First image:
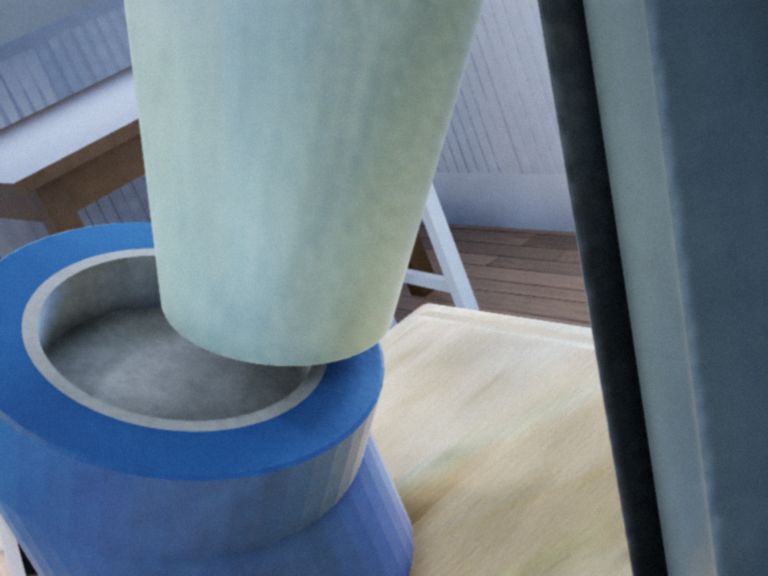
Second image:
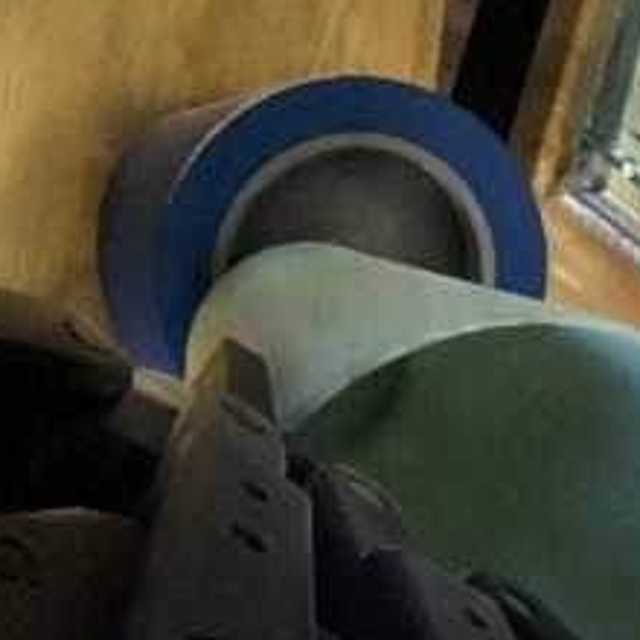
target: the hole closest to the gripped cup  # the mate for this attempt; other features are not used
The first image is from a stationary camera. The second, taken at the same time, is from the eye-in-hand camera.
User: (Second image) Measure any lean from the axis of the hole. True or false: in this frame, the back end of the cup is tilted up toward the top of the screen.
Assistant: False
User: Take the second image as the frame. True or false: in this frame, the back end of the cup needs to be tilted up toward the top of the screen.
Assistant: True
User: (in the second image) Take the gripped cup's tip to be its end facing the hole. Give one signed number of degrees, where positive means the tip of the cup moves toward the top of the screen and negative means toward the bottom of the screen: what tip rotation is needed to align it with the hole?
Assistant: -2
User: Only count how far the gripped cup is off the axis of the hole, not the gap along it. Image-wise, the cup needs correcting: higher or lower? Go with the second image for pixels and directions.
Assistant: Higher
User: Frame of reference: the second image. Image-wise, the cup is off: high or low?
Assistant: Low
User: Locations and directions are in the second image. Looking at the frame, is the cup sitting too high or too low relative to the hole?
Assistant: Too low
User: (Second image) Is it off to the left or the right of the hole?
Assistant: left
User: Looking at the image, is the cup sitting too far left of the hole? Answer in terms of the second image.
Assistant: Yes
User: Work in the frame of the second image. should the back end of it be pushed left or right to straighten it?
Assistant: left
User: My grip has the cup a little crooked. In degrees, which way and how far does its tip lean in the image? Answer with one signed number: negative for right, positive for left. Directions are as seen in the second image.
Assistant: 8°
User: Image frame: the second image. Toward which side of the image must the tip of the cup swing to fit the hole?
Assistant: Right
